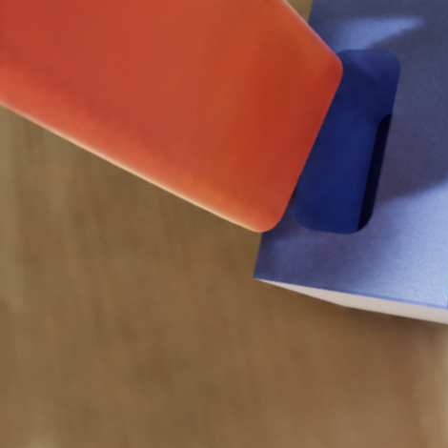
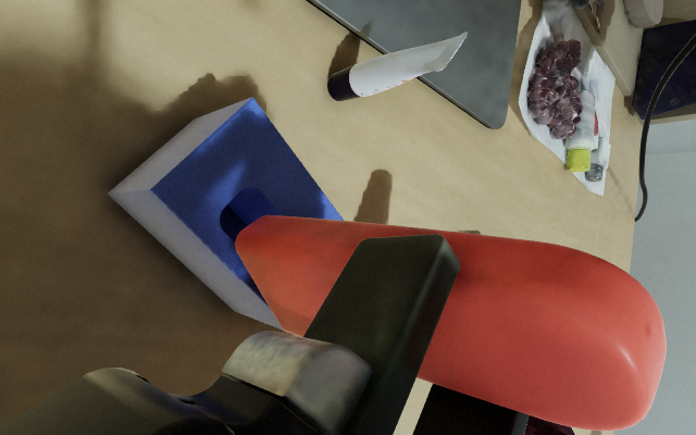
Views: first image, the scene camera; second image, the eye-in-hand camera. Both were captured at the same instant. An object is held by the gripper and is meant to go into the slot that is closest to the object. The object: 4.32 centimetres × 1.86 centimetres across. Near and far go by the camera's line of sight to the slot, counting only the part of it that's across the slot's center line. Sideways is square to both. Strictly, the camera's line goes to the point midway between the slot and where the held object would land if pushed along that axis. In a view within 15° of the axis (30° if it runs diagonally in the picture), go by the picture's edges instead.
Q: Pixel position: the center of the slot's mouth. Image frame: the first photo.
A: [346, 139]

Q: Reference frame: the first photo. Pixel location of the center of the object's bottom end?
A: [280, 138]

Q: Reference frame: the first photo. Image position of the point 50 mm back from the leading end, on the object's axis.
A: [112, 13]

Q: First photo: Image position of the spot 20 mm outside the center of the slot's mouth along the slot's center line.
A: [306, 103]

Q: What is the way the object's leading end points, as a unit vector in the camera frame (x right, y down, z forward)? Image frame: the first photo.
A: [0.39, 0.19, 0.90]

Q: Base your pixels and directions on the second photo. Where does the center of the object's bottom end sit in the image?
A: [279, 275]

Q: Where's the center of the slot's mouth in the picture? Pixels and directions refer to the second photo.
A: [271, 242]

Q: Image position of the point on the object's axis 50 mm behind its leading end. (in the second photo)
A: [381, 297]

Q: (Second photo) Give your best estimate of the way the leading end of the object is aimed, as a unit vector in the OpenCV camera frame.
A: [-0.66, -0.01, 0.75]

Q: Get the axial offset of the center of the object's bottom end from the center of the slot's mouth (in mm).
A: 11.7 mm

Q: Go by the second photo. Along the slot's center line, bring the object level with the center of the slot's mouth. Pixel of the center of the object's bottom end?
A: [262, 271]

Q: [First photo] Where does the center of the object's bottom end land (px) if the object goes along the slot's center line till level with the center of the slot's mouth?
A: [304, 156]

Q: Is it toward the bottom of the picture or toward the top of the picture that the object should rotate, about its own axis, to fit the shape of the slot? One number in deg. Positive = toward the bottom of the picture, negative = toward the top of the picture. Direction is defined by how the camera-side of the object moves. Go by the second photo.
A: 13

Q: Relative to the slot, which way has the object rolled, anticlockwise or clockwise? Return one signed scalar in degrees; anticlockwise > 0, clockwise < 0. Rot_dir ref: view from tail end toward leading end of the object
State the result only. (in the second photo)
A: -13

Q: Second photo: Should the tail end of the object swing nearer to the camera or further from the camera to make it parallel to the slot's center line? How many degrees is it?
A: further, 1 deg

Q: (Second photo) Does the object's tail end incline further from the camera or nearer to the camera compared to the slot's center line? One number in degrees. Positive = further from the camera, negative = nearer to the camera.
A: -1

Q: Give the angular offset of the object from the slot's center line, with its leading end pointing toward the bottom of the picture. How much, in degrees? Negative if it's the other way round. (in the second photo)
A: 0

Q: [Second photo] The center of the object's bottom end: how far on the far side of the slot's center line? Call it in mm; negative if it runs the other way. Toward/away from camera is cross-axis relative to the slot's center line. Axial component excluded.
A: -1.6

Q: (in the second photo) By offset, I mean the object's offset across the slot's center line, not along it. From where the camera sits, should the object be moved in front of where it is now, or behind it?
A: behind

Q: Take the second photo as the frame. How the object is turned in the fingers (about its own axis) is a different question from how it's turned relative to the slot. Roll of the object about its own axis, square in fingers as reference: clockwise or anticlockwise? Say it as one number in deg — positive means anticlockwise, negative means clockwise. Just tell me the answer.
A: -14
